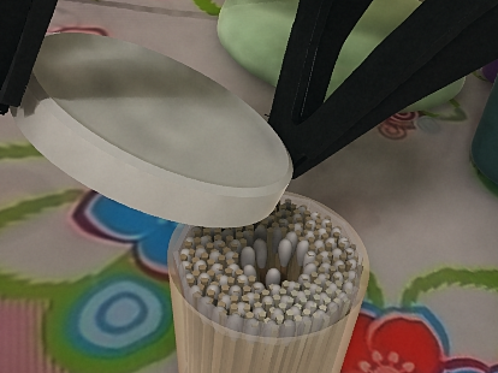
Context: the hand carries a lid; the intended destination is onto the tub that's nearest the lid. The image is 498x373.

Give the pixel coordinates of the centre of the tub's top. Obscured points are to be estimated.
(272, 252)

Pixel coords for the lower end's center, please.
(161, 143)

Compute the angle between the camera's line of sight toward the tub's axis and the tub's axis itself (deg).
43°

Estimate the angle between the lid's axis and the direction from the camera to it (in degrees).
62°

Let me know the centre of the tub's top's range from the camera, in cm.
14.8 cm

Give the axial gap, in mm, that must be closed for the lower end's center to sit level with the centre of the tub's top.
32 mm

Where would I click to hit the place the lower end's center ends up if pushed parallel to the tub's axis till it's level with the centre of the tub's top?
(170, 245)

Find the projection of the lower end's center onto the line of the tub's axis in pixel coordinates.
(282, 156)

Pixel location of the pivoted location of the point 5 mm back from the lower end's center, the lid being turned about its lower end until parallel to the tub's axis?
(159, 123)

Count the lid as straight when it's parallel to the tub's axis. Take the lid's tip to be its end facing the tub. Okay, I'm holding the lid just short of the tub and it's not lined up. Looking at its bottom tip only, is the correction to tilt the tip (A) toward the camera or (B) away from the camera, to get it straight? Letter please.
B

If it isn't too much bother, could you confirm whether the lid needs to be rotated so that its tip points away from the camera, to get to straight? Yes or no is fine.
Yes

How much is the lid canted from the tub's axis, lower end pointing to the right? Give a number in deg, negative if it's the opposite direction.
-22

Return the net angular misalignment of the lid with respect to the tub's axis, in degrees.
23°
